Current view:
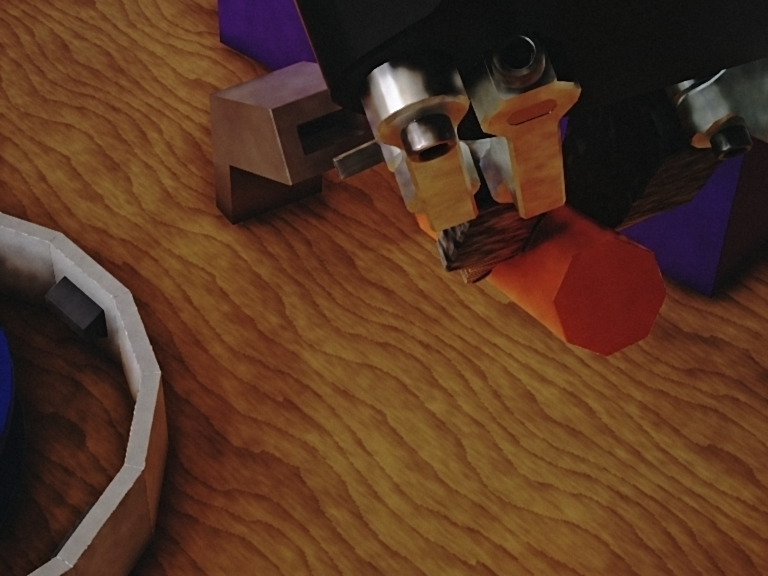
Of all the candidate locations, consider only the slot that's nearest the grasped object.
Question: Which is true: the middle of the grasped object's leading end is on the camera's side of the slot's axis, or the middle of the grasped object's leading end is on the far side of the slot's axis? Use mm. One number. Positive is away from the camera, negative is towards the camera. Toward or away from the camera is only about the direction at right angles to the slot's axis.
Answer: -3.3
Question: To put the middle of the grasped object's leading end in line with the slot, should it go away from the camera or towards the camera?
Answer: away
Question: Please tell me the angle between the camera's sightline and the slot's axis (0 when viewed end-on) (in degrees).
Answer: 27 degrees
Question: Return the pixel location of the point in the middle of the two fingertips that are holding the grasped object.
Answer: (506, 255)
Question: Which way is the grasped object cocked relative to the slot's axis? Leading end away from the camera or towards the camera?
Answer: away
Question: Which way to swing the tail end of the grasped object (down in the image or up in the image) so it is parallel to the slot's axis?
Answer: up
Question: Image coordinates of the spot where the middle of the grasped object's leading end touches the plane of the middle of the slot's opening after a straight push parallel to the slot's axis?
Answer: (314, 142)
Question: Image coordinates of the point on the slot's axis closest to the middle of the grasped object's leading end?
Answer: (381, 141)
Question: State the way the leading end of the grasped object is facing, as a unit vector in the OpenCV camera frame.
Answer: [-0.27, -0.26, 0.93]
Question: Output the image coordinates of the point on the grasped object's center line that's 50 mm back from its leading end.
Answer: (430, 203)
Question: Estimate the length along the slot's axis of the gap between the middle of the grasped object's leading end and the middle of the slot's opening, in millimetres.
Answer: 25.4 mm
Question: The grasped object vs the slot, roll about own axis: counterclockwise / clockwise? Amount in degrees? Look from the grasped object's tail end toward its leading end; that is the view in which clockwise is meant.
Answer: counterclockwise, 7 degrees
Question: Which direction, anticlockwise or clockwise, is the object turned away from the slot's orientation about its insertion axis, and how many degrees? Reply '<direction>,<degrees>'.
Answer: anticlockwise,7
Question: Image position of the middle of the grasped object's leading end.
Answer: (363, 155)
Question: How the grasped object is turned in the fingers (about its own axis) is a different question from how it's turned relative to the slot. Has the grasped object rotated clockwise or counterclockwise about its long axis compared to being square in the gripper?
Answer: counterclockwise
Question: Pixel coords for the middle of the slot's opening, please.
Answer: (331, 129)
